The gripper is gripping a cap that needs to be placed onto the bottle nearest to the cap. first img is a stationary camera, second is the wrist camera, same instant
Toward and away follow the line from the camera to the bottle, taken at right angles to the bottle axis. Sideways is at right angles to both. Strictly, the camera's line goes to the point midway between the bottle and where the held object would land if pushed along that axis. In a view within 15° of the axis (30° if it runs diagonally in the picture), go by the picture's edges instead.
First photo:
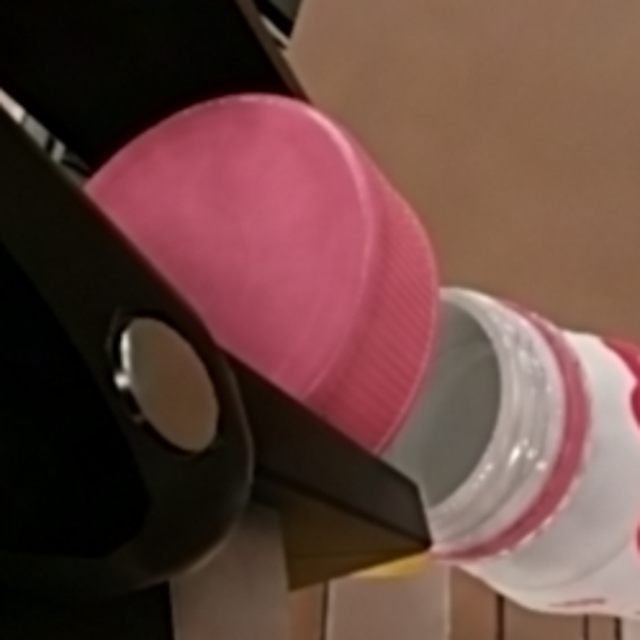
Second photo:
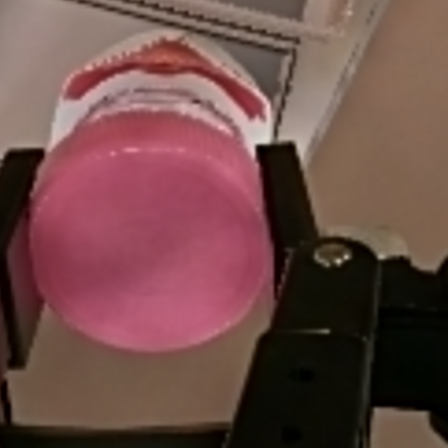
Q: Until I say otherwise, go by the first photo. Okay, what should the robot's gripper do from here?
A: Tilt the cap's tail end 9° toward the bottom of the picture and 13° to the far side, pivoting on its leading end. Then guide it straight on.
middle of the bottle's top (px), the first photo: (401, 405)
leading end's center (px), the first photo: (251, 338)
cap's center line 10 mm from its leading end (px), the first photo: (185, 290)
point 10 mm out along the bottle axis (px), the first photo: (352, 386)
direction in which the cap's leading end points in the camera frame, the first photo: [0.38, 0.25, 0.89]
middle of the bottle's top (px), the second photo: (153, 193)
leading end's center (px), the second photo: (150, 221)
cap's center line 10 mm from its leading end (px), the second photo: (147, 250)
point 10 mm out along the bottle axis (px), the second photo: (151, 202)
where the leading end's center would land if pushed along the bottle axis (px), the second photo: (155, 195)
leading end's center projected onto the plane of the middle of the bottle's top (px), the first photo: (403, 402)
